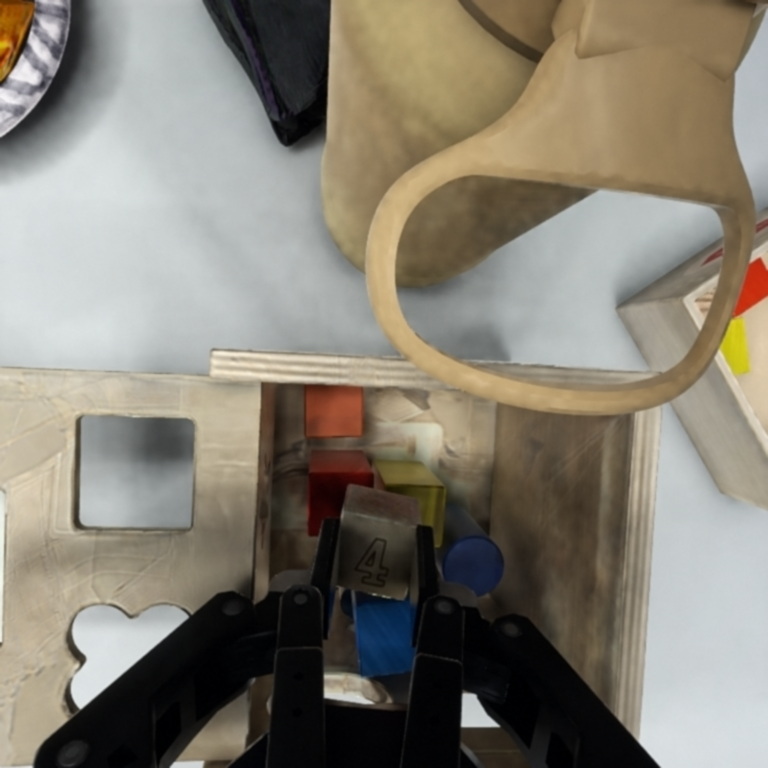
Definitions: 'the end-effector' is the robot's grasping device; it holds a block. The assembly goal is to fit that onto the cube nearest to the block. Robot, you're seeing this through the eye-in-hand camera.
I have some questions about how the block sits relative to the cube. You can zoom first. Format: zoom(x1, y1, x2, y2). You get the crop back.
zoom(210, 410, 420, 620)
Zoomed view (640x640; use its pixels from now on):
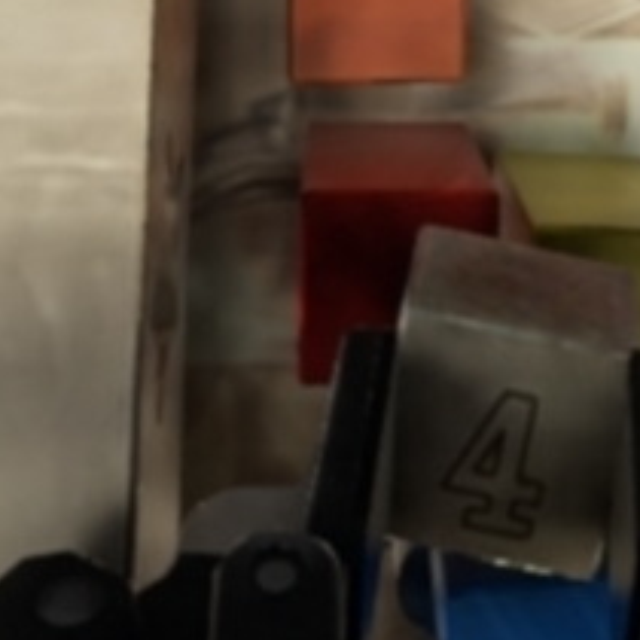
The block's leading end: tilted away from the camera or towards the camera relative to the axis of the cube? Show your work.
If it were straight, the block would be seen about 19° from end-on
It's seen about 25° from end-on
Its rear end leans 25 - 19 = 6° away from the camera, so its leading end points towards the camera
Answer: Towards
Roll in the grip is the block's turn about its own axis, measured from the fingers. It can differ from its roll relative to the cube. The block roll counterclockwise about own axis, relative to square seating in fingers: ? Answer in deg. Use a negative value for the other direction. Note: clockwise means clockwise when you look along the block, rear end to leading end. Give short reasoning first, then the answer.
Across its leading end, its midline runs from (398, 323) to (612, 369)
Square in the fingers, that would run from (396, 338) to (614, 354)
So it's rolled about 8° clockwise
Answer: -8
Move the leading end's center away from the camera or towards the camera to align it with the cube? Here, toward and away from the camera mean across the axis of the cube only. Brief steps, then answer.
Leading end at (505, 346), cube at (399, 289)
Gap along the axis ≈ 19.9 mm
Pushed straight on, it lands at (491, 303)
Its miss has a component of 37.4 px away from the camera
Scale that way ≈ 6.78 px/mm
Offset = 37.4 / 6.78 = 5.5 mm
Answer: Towards
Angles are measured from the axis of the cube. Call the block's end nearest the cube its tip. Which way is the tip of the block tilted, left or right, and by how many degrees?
Right, 8 degrees
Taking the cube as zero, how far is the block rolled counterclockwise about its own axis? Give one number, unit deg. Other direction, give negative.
-11
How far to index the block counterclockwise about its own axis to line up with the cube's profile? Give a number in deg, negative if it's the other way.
11
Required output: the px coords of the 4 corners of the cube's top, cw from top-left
(299, 190), (501, 190), (496, 386), (296, 388)
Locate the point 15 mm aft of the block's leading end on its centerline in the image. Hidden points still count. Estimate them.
(503, 398)
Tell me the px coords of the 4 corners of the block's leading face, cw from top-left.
(421, 221), (637, 268), (587, 468), (375, 423)
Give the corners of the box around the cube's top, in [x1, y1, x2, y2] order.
[296, 190, 501, 388]
